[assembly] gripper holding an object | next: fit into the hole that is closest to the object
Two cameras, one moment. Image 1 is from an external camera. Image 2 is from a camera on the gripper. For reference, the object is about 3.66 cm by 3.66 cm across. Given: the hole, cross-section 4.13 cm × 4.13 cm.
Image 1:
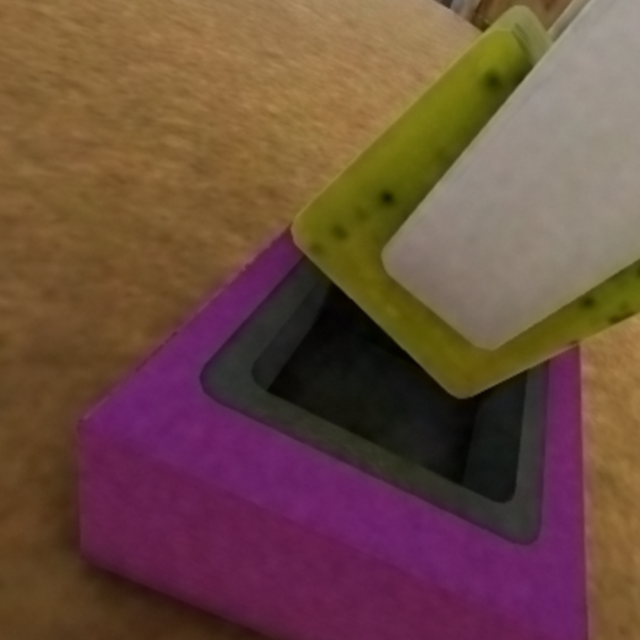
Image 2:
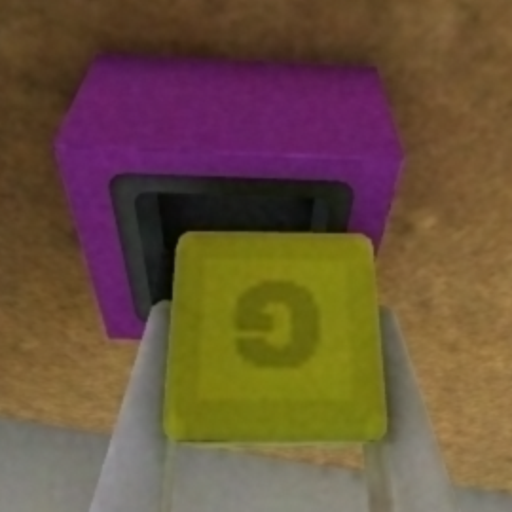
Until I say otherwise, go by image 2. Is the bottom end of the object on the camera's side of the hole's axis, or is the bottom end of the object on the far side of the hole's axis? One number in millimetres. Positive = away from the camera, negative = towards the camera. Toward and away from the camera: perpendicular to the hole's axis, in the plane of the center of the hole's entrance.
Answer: -9
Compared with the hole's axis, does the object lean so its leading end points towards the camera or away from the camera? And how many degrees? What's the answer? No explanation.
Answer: 22 degrees towards
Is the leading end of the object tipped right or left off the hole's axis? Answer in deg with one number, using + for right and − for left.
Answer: -1
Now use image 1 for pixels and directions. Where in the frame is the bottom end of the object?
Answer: (405, 269)
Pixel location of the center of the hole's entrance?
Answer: (419, 353)
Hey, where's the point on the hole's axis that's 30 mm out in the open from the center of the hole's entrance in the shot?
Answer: (513, 208)
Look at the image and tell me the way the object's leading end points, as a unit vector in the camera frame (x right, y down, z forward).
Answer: [-0.74, 0.44, 0.50]
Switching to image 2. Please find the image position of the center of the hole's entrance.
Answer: (232, 262)
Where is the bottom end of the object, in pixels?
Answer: (272, 262)
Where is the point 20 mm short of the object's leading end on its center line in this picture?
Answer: (272, 356)
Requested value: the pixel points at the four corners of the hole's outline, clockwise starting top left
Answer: (132, 191), (331, 198), (310, 317), (153, 313)
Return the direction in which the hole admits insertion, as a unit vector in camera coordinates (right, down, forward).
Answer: [-0.01, -0.71, 0.71]
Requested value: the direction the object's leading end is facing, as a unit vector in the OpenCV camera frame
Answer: [0.00, -0.92, 0.39]
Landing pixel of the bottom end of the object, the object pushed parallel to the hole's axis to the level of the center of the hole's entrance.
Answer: (272, 237)
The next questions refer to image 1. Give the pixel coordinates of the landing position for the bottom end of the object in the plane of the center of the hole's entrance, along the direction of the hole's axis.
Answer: (389, 301)
